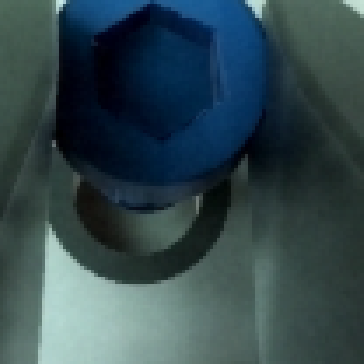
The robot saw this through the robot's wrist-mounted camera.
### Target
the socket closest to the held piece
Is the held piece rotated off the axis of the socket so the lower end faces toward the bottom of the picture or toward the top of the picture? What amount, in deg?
Down, 1.0°
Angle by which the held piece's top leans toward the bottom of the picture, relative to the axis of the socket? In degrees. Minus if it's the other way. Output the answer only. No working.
-1.0
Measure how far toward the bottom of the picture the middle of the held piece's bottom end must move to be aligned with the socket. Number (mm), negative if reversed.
2
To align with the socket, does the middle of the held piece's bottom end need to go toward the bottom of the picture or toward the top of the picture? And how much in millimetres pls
Down, 2 mm
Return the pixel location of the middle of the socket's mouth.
[137, 189]
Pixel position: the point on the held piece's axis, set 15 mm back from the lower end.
[150, 113]
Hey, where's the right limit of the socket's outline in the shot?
[202, 189]
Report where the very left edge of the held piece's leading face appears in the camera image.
[85, 152]
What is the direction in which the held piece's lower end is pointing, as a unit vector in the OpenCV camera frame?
[0.02, 0.27, 0.96]
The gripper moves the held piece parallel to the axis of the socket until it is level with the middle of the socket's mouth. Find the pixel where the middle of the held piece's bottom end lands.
[145, 154]
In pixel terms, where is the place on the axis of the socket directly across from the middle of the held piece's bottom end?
[137, 187]
